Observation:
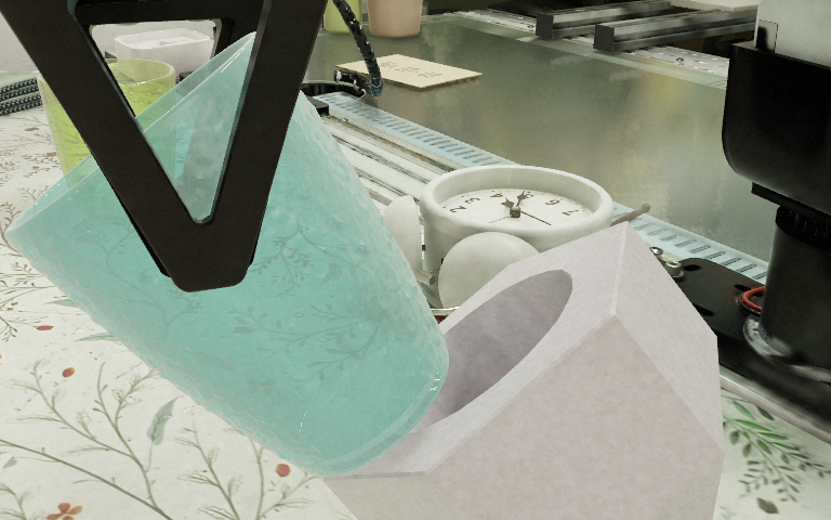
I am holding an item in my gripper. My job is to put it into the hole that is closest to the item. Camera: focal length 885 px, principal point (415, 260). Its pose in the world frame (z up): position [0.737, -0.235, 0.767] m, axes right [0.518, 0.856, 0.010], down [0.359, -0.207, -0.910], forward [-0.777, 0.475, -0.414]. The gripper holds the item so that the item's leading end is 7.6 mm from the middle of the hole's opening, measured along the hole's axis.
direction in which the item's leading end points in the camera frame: [0.58, 0.74, 0.35]
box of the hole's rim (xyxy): [383, 270, 572, 433]

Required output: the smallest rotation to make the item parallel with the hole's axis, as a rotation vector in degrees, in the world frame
[-1, -9, -6]

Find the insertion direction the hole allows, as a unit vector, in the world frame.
[0.46, 0.46, -0.76]
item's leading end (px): (375, 405)

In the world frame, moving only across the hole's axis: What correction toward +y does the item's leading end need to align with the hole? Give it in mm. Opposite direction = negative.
27.8
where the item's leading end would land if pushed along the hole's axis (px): (392, 425)
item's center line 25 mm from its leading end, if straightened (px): (317, 340)

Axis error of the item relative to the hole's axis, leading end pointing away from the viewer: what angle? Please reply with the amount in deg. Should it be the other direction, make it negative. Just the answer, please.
10

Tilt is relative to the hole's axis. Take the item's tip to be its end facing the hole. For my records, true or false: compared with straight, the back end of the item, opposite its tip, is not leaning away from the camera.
True
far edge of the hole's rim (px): (450, 328)
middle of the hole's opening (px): (475, 348)

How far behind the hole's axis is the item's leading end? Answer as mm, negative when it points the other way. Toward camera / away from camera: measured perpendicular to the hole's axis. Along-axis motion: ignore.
-3.8
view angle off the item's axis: 64°
